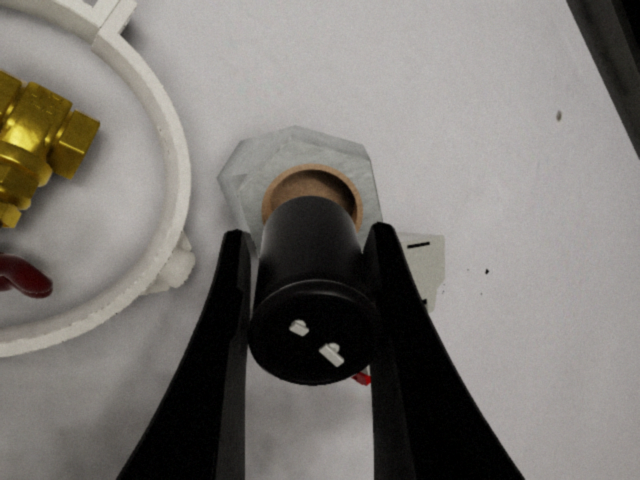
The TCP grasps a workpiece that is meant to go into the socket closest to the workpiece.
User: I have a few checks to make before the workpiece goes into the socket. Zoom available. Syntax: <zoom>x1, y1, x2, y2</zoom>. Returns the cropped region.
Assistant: <zoom>140, 130, 410, 400</zoom>
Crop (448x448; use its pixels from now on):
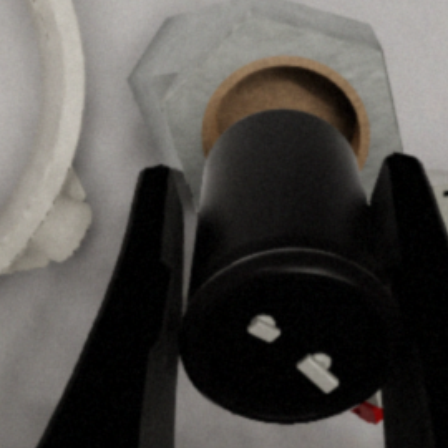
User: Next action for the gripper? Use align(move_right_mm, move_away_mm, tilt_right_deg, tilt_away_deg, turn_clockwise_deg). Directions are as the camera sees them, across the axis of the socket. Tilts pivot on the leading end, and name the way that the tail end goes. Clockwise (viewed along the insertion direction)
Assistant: align(0.5, -0.2, -3, -7, 0)
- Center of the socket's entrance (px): (285, 138)
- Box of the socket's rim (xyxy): [211, 65, 360, 206]
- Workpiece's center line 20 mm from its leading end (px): (285, 240)
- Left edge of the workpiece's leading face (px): (204, 173)
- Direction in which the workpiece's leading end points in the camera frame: [-0.05, -0.52, 0.85]
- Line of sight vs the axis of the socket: 20.3°
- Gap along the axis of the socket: 1.85 cm
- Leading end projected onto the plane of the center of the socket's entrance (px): (283, 139)
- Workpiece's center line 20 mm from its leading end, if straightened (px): (278, 226)
